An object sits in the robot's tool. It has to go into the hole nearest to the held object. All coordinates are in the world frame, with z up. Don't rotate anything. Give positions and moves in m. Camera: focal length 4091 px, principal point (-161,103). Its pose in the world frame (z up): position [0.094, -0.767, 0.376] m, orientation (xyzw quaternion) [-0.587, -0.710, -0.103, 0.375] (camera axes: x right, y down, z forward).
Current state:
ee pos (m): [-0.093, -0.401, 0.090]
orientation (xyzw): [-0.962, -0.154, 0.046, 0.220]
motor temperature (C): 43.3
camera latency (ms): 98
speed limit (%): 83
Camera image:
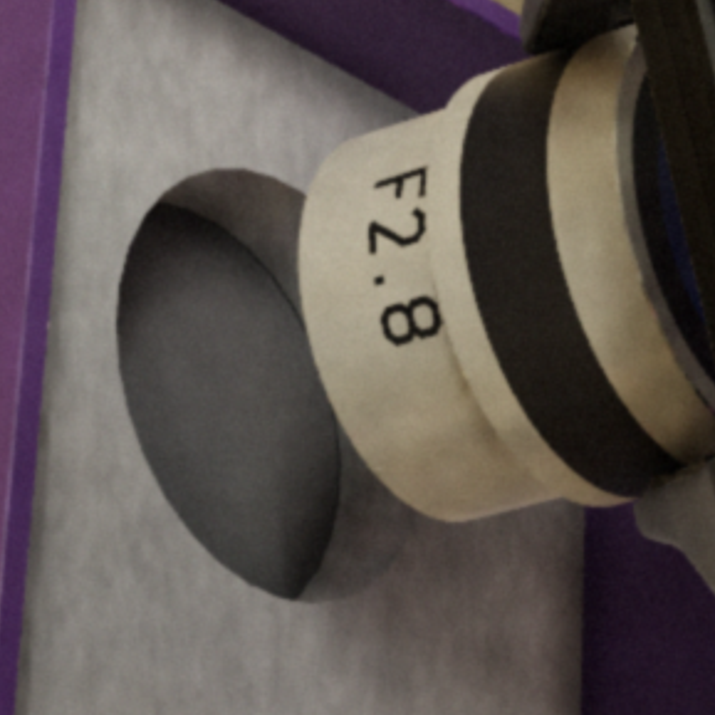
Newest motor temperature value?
43.3 C
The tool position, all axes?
[-0.093, -0.401, 0.090]
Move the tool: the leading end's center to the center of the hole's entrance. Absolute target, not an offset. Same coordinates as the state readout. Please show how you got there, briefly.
Now at [-0.093, -0.401, 0.090]
Move by [-0.001, 0.004, -0.027]
x: -0.093 - 0.001 = -0.094
y: -0.401 + 0.004 = -0.397
z: 0.090 - 0.027 = 0.063
=> [-0.094, -0.397, 0.063]
